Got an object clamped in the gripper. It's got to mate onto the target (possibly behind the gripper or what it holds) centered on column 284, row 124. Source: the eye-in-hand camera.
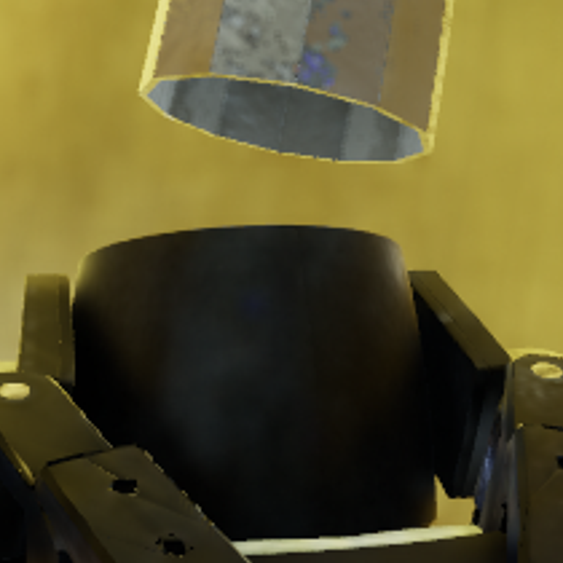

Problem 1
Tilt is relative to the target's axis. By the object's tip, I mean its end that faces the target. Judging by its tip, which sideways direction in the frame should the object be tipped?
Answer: Right
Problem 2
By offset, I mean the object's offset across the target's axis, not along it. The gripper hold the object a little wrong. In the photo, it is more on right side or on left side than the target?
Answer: Left side
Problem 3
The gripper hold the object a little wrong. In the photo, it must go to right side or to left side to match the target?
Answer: Right side
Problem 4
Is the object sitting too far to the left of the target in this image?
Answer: Yes
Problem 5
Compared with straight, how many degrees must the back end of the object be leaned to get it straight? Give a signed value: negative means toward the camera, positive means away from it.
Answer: +4.9°
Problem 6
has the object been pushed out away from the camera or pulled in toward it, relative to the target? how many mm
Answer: pulled in toward the camera, 5.2 mm
